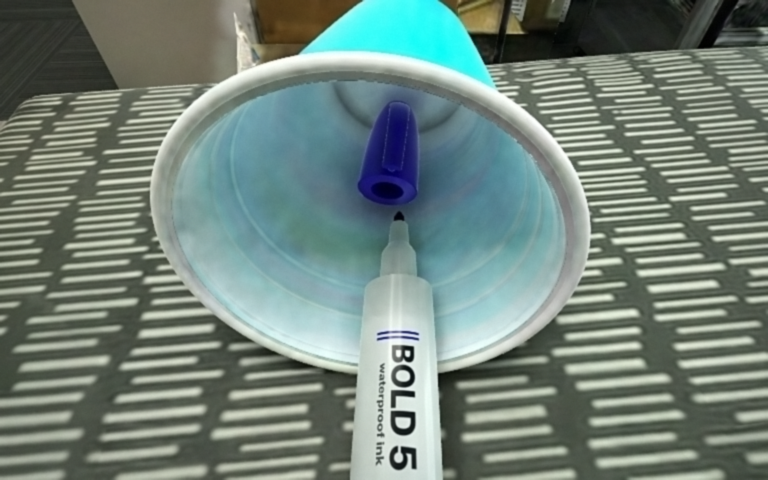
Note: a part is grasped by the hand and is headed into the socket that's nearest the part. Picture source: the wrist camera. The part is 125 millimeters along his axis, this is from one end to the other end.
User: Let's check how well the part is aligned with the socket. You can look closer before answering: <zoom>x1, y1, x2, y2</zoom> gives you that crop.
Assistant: <zoom>360, 170, 470, 280</zoom>
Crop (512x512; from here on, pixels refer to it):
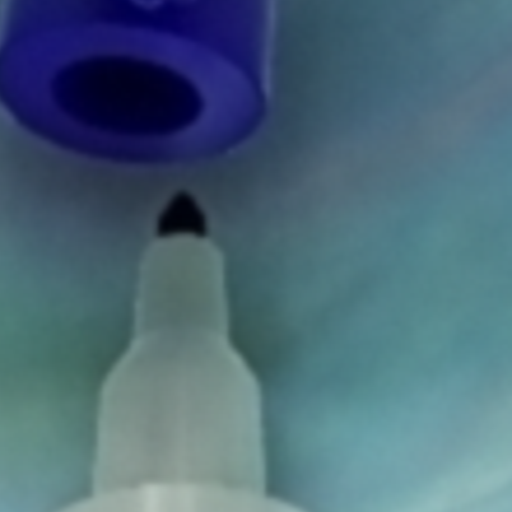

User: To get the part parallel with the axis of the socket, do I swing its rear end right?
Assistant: no

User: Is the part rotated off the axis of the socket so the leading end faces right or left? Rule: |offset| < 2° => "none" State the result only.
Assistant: left

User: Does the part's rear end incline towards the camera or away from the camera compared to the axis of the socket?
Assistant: towards

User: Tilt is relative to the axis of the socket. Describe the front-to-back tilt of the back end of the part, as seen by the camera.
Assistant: Leaning toward the camera

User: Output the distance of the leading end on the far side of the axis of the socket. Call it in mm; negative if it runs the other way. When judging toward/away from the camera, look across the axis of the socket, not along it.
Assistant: 2.8

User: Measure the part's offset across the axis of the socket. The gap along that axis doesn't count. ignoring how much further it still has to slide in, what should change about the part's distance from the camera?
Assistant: make it closer

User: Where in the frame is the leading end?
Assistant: [182, 193]

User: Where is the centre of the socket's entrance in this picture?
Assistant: [127, 95]

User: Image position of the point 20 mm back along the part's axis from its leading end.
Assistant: [181, 366]

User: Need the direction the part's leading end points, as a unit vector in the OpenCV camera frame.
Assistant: [0.03, -0.67, 0.74]

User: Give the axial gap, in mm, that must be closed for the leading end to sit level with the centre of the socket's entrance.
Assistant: 7.4 mm

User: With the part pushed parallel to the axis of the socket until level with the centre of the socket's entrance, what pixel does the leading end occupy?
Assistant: [189, 126]

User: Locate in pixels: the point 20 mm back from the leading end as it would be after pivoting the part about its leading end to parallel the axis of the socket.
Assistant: [160, 397]
